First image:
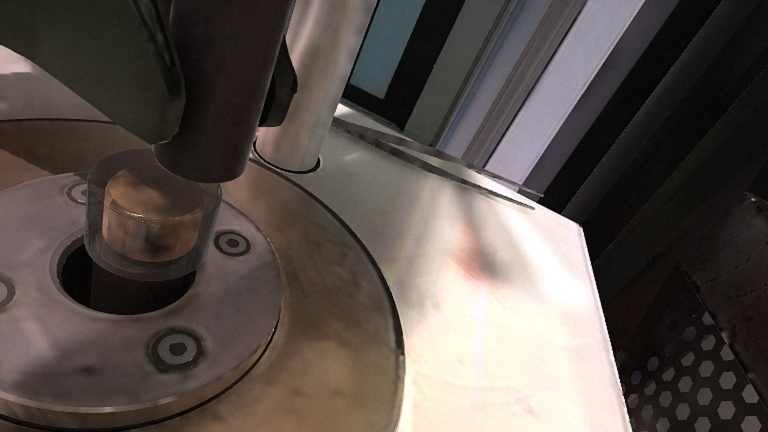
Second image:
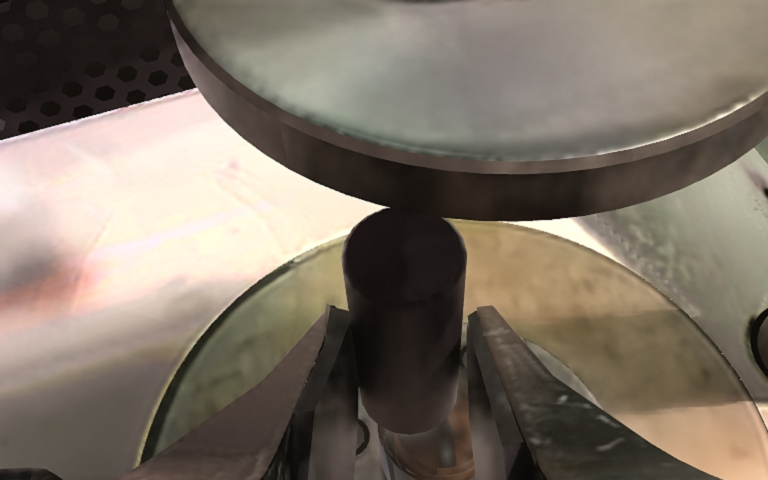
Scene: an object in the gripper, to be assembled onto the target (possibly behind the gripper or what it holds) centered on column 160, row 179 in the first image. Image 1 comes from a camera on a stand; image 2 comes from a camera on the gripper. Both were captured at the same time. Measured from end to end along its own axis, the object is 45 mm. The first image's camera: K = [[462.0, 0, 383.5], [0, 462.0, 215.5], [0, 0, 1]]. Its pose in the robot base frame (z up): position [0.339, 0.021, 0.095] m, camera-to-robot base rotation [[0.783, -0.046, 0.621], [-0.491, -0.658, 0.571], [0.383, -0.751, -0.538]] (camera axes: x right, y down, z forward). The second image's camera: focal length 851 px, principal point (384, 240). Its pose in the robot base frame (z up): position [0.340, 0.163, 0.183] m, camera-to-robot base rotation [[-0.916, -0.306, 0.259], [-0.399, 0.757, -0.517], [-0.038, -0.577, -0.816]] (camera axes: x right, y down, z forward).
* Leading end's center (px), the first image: (200, 158)
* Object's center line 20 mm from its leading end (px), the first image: (219, 67)
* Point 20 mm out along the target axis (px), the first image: (173, 90)
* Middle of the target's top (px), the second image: (441, 418)
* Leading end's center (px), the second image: (408, 390)
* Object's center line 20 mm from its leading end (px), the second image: (406, 337)
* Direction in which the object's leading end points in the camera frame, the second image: [0.04, 0.58, 0.81]
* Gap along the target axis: 5.8 mm
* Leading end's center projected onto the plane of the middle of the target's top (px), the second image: (409, 403)
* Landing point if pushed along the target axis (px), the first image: (195, 180)
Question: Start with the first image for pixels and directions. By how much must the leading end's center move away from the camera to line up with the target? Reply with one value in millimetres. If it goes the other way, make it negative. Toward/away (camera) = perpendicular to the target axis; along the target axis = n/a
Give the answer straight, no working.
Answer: -1.8
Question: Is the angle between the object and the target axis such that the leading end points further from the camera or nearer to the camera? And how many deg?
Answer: 0°
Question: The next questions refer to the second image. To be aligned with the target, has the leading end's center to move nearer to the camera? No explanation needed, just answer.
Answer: Yes
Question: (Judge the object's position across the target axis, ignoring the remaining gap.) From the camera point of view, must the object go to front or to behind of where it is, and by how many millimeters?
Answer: To front, 2.9 mm
